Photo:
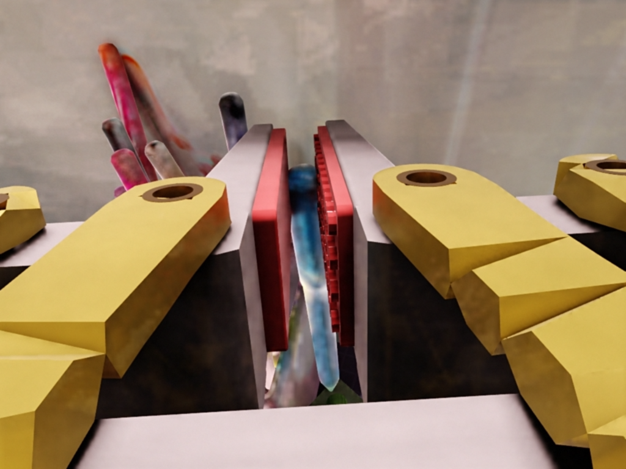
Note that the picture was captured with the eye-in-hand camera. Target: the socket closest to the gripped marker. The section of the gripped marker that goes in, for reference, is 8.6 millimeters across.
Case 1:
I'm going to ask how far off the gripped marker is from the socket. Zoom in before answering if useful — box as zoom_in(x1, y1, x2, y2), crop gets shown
zoom_in(280, 360, 380, 460)
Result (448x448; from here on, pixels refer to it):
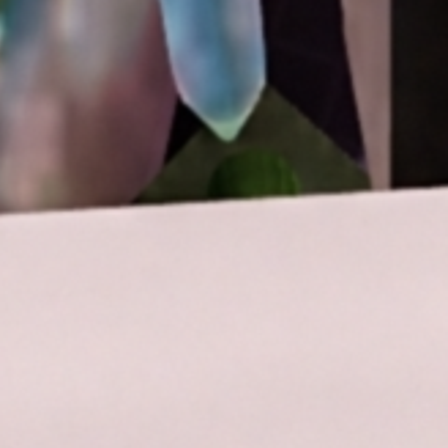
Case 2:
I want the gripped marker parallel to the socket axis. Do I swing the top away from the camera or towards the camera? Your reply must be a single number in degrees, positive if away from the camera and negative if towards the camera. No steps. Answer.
-1
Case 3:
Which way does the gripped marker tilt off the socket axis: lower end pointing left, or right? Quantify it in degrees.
Left, 1°
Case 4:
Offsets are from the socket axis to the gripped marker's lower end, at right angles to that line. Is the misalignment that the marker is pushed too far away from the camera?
Yes
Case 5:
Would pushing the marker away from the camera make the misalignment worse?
Yes
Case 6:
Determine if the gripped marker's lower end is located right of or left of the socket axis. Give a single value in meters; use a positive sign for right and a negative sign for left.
-0.002
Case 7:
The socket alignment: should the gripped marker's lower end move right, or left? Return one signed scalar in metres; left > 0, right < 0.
-0.002
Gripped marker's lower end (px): [227, 132]
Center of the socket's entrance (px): [253, 196]
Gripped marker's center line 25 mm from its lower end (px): [213, 25]
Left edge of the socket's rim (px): [206, 203]
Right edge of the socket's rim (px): [301, 189]
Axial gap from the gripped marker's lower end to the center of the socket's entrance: 0.007 m
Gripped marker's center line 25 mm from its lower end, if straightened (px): [211, 31]
